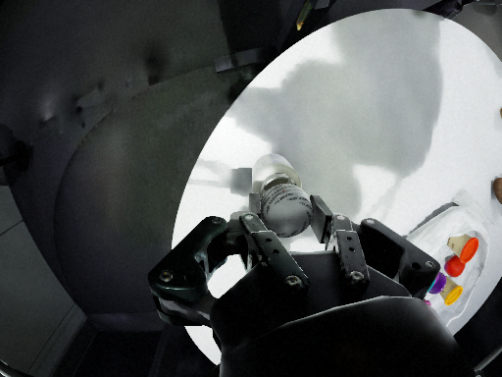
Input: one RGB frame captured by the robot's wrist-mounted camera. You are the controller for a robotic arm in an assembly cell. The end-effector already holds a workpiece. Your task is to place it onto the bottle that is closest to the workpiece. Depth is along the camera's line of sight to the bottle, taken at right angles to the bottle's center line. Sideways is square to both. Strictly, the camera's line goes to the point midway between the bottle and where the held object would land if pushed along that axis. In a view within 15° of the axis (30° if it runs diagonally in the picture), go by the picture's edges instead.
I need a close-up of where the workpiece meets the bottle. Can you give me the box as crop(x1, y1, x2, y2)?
crop(240, 140, 340, 240)
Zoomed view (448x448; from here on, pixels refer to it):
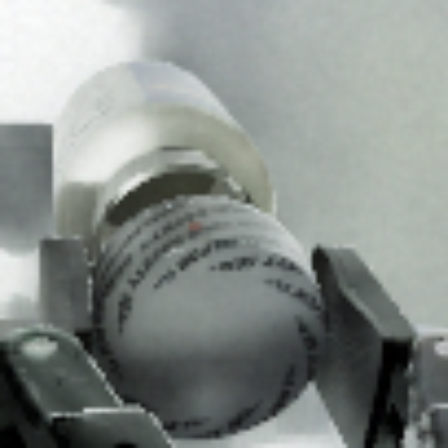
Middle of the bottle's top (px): (180,249)
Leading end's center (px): (195,289)
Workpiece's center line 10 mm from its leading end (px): (203,322)
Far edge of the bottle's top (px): (208,324)
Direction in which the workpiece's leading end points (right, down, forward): [-0.01, -0.49, 0.87]
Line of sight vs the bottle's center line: 21°
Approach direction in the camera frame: [-0.01, -0.30, 0.95]
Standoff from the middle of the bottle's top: 15.0 mm
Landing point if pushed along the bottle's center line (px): (183,259)
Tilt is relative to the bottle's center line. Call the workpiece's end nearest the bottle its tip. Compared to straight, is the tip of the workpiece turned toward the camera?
Yes
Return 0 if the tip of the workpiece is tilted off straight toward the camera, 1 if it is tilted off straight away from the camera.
0
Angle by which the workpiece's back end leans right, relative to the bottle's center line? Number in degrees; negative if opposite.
-4
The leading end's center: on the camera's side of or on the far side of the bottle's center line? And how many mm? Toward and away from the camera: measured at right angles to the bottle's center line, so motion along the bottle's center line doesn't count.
2.1 mm to the far side
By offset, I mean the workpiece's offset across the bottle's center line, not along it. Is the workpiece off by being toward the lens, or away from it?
Away from the lens, 2.1 mm.
